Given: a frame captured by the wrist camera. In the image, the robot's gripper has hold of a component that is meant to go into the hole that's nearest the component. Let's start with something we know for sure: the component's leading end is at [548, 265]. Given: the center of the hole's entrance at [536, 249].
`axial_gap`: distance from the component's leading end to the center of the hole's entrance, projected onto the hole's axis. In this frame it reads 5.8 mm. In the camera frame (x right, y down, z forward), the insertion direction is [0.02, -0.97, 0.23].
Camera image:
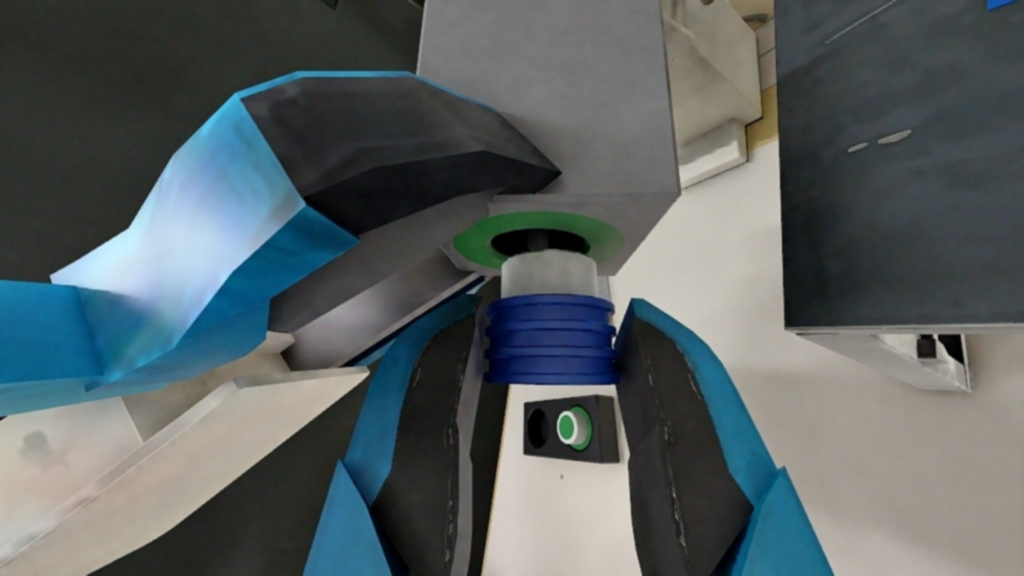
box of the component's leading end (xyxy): [501, 248, 595, 278]
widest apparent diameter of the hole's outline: 99 px
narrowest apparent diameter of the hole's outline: 35 px
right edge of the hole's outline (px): [587, 248]
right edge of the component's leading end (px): [595, 264]
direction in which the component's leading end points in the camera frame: [0.01, -0.97, 0.25]
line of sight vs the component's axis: 72°
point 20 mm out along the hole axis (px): [536, 305]
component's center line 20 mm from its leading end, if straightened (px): [548, 322]
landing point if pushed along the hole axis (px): [548, 249]

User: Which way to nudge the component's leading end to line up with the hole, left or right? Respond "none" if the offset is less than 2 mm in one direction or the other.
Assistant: left

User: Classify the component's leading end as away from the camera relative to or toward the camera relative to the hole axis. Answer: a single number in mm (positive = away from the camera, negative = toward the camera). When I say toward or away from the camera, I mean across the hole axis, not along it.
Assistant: 0.4
